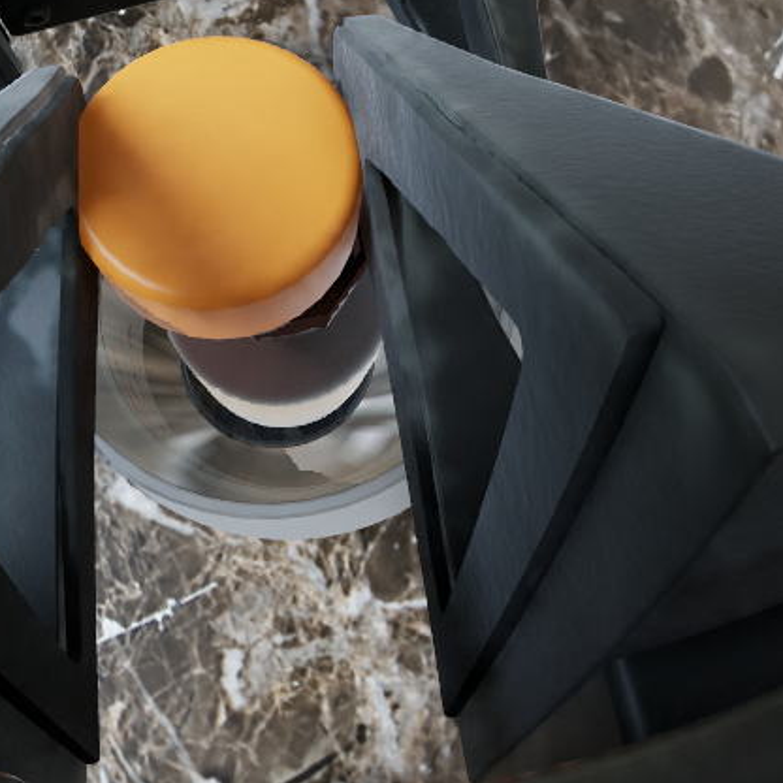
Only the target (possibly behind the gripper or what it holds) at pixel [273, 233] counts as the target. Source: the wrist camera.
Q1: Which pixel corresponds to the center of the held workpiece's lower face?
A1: (222, 207)
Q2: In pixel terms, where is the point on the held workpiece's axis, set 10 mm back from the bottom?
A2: (213, 172)
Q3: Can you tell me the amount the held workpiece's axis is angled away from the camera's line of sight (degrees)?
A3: 23.6 degrees
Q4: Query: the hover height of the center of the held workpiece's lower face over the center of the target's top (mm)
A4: 16.5 mm
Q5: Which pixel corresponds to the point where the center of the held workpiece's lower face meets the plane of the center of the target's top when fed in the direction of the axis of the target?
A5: (231, 245)
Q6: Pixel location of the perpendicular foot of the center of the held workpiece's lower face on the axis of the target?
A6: (270, 193)
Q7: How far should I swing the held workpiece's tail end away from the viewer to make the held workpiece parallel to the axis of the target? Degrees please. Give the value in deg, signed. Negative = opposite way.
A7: -4.0
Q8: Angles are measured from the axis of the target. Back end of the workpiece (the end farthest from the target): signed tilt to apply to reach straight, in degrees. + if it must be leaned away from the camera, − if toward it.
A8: -4.0°
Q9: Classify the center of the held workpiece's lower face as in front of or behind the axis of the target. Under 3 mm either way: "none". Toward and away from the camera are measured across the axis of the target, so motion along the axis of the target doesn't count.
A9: none
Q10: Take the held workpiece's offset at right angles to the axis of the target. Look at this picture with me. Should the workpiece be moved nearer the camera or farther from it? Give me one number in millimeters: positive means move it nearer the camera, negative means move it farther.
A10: -0.7 mm
